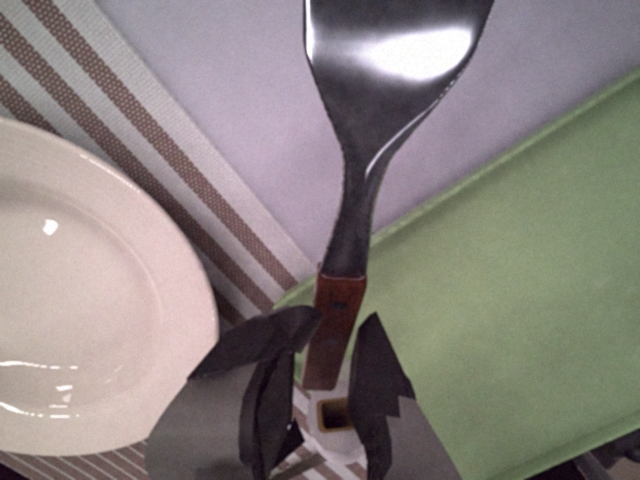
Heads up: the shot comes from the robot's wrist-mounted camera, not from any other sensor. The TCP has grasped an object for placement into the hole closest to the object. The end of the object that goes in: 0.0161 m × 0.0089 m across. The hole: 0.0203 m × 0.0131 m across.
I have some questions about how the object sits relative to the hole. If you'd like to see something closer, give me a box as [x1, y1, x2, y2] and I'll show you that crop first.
[240, 310, 390, 460]
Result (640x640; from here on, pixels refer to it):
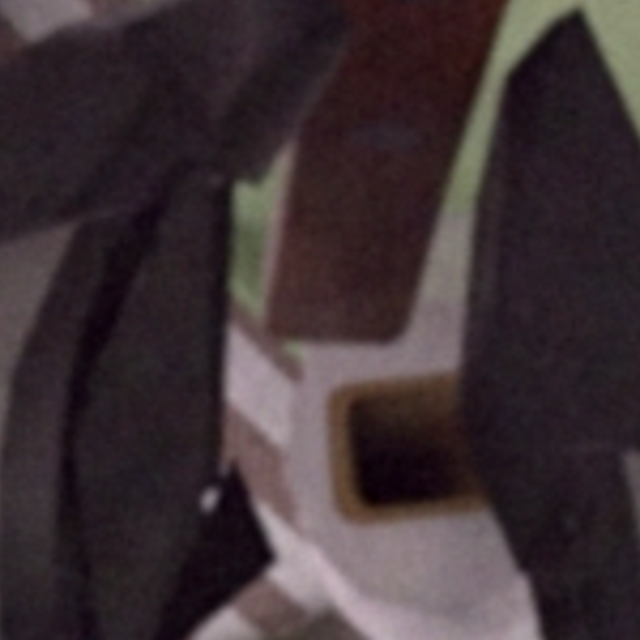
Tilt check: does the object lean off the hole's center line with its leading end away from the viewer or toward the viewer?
away
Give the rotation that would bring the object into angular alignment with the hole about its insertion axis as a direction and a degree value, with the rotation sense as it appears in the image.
anticlockwise 6 deg
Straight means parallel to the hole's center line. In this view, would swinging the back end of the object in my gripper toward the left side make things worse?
No
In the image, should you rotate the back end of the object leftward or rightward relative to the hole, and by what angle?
Leftward, 7°
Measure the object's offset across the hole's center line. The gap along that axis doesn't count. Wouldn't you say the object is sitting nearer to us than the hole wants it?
No
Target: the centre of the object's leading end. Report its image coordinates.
(333, 308)
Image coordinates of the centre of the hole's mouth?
(430, 443)
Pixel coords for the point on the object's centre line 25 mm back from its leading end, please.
(349, 233)
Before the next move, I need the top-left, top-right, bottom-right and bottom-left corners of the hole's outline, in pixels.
(343, 396), (504, 377), (522, 492), (353, 512)
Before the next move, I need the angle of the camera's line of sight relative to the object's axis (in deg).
16
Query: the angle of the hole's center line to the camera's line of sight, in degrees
14
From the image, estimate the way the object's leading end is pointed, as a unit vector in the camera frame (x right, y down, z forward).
[-0.07, 0.61, 0.79]
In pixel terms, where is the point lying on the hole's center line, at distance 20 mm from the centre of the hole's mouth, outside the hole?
(427, 394)
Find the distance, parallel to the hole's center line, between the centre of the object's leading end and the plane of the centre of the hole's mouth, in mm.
Unclear from nearly end-on: roughly 10 to 32 mm. A look from the side would settle it.
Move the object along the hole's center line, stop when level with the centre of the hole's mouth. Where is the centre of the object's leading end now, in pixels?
(349, 385)
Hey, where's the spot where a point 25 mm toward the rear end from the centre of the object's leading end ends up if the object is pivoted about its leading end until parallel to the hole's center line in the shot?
(316, 222)
